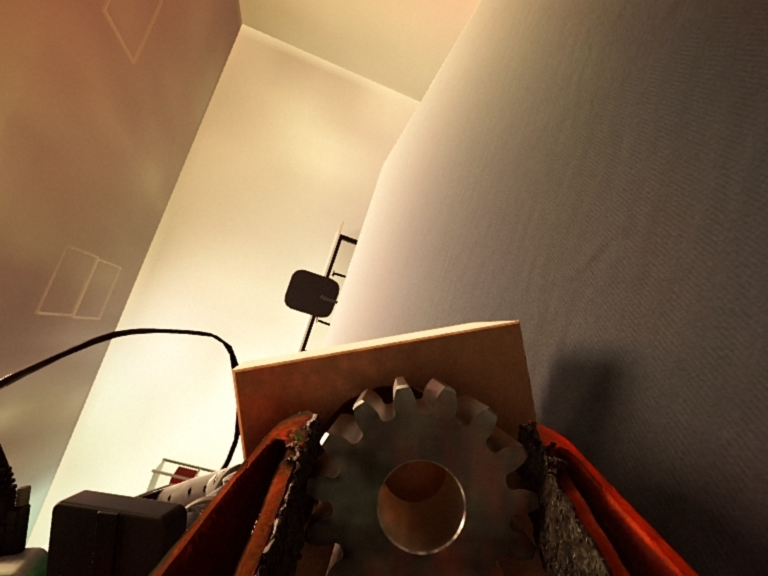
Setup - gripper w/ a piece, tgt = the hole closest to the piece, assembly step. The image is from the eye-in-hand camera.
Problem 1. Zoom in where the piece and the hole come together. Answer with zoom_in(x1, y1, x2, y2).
zoom_in(260, 196, 640, 576)
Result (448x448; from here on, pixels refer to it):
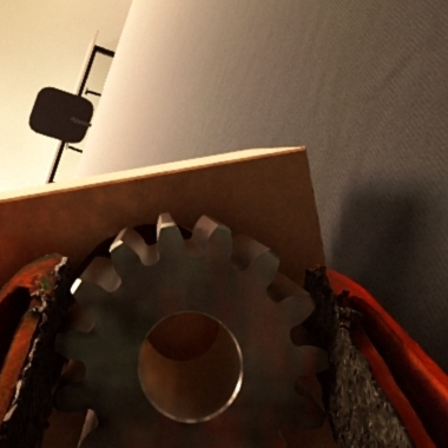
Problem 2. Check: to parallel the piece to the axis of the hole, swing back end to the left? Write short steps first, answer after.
Leading end at (181, 320)
20 mm back along its center line: (187, 354)
If it were straight, that would be at (217, 358)
The difference has a component of 28.7 px to the left
At about 5.93 px/mm, that's 28.7 / 5.93 = 4.8 mm
Its back end leans asin(4.8 / 20) = 14° that way, so its leading end points to the right
Answer: No
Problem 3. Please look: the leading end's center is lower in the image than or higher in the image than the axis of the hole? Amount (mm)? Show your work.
Leading end at (181, 320), hole at (156, 326)
Gap along the axis ≈ 7.9 mm
Pushed straight in, it lands at (170, 308)
Its miss has a component of 16.4 px toward the top of the picture
Scale that way ≈ 4.86 px/mm
Offset = 16.4 / 4.86 = 3.4 mm
Answer: Higher, 3.4 mm
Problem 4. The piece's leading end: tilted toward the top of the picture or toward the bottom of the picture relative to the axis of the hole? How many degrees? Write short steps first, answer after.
Leading end at (181, 320)
20 mm back along its center line: (187, 354)
If it were straight, that would be at (217, 358)
The difference has a component of 5.5 px toward the top of the picture
At about 6.51 px/mm, that's 5.5 / 6.51 = 0.8 mm
Its back end leans asin(0.8 / 20) = 2° that way, so its leading end points toward the bottom of the picture
Answer: Down, 2°
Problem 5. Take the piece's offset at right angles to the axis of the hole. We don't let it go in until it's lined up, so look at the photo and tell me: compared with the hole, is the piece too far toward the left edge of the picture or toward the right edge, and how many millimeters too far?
Toward the right edge, 3.1 mm
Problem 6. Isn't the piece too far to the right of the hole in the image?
Yes
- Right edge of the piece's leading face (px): (288, 319)
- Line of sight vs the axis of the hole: 22°
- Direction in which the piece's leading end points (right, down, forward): [0.02, 0.14, 0.99]
